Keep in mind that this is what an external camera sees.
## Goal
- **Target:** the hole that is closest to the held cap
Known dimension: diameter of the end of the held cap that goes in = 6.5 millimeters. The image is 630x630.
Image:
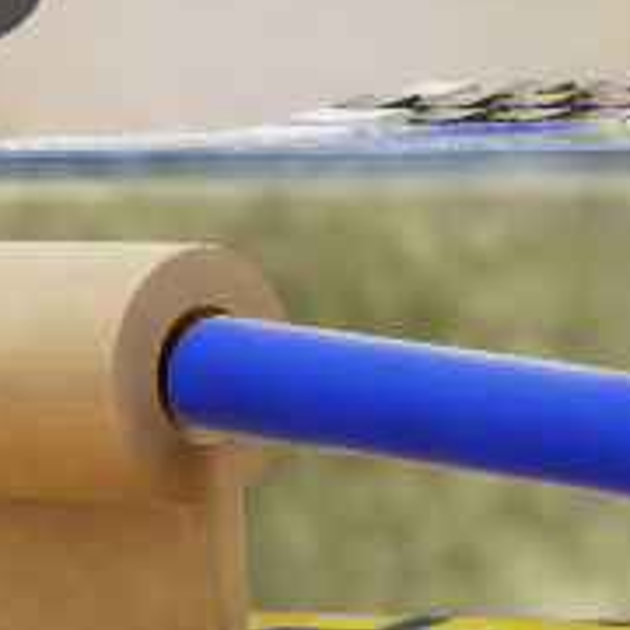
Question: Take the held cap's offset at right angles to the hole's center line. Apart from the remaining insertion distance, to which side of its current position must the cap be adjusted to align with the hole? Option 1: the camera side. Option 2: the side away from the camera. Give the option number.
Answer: 2
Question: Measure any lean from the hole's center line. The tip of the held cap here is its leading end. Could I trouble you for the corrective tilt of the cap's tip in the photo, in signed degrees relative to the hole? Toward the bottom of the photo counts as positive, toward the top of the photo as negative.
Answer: +6°
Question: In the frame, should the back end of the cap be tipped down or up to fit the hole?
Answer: up
